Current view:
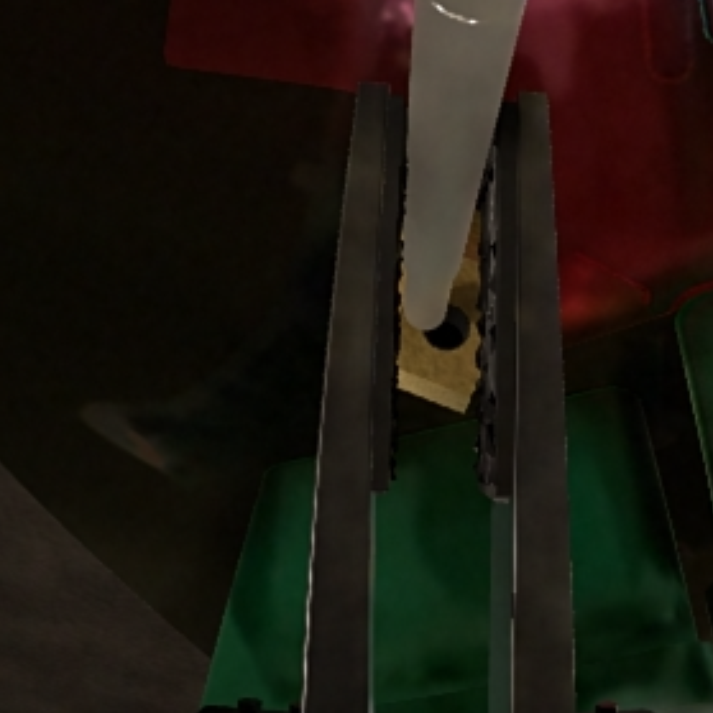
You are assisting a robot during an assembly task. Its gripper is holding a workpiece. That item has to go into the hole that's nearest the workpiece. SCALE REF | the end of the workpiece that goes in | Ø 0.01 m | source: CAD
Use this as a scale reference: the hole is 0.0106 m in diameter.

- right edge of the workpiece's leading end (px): [445, 314]
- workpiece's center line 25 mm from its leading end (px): [429, 278]
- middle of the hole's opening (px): [446, 327]
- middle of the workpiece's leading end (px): [424, 311]
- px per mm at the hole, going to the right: 4.2
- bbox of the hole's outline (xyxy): [424, 306, 467, 348]
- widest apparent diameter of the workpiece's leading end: 42 px
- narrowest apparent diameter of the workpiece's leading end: 40 px
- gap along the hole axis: 2.3 mm
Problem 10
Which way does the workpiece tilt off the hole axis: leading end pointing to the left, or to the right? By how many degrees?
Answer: 0°
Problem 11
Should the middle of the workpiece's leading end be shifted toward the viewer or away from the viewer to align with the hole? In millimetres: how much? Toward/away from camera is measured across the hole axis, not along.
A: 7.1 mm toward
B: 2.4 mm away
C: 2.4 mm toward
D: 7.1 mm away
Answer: C
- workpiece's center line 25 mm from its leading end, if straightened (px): [429, 278]
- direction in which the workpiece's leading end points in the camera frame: [-0.12, 0.30, 0.95]
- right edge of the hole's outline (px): [468, 331]
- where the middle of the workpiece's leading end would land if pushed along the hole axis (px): [424, 313]
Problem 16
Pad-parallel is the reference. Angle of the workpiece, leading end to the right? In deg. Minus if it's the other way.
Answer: 0
